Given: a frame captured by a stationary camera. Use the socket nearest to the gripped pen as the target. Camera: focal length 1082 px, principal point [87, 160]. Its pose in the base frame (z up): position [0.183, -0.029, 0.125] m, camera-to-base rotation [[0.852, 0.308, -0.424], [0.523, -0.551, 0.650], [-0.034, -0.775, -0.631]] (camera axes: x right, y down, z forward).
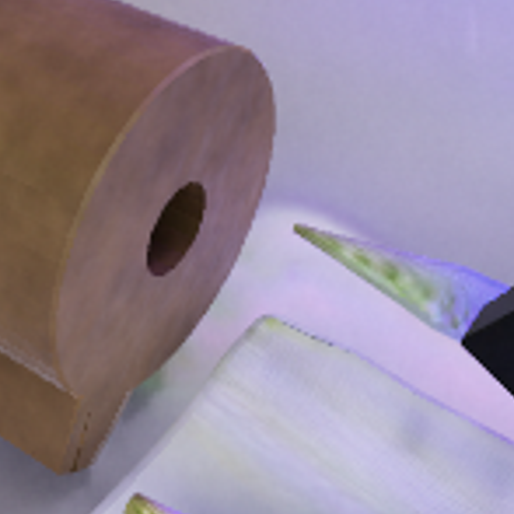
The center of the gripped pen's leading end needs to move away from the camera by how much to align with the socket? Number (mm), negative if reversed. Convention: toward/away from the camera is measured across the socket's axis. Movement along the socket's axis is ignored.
-3
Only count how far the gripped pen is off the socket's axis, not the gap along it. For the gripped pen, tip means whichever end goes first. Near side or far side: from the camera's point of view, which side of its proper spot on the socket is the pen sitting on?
Far side
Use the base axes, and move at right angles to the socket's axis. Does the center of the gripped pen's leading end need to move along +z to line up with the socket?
no
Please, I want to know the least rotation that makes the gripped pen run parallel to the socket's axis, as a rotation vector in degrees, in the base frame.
[0, -1, -1]
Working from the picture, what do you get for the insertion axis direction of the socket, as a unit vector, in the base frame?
[-0.99, 0.12, 0.00]
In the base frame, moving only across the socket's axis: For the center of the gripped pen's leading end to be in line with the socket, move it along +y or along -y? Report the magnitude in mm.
-y, 7 mm
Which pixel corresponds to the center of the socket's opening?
[176, 229]
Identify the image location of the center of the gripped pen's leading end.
[294, 226]
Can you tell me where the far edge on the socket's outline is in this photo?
[195, 237]
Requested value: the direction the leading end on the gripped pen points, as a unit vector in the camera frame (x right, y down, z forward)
[-0.79, -0.38, 0.47]
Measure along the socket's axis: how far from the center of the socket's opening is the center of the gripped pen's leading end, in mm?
13 mm
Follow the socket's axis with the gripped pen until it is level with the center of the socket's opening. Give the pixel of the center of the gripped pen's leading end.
[206, 186]
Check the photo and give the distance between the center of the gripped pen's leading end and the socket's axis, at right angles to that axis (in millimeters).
7 mm
